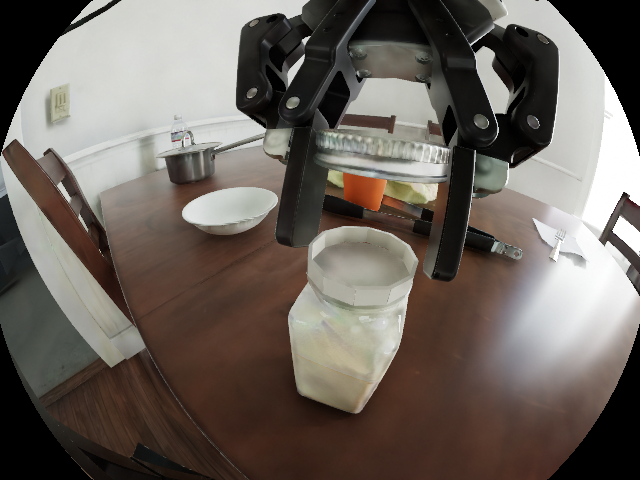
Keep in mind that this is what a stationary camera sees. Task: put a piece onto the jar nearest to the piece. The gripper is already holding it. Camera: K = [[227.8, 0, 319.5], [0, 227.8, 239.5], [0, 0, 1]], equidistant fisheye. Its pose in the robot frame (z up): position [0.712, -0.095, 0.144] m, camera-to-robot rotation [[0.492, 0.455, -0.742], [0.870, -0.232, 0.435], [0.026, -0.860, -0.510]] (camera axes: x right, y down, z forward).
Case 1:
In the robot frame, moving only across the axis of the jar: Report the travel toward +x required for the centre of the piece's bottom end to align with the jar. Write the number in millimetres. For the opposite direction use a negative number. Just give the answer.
5

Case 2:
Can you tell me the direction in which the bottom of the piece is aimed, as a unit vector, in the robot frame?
[0.00, -0.01, -1.00]

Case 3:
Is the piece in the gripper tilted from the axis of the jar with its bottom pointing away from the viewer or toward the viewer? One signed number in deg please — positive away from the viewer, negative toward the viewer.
-1

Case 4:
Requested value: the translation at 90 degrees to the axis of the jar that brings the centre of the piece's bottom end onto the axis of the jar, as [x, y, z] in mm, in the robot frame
[5.3, -8.1, 0.0]

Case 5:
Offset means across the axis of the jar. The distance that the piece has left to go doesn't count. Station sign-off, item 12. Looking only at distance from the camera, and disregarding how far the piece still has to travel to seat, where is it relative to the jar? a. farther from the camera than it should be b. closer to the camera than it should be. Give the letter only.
a

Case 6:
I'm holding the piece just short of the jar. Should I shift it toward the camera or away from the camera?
I should shift it toward the camera.

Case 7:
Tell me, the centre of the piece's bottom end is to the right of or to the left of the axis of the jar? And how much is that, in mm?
2 mm right

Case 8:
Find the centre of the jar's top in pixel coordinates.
(363, 251)

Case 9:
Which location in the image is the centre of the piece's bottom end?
(381, 164)

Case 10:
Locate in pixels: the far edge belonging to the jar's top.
(368, 227)

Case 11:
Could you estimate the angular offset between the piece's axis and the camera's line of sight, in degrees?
80

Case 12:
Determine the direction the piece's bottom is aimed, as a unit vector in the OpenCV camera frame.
[-0.04, 0.86, 0.50]

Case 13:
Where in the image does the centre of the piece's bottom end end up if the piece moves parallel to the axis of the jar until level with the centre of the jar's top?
(371, 239)
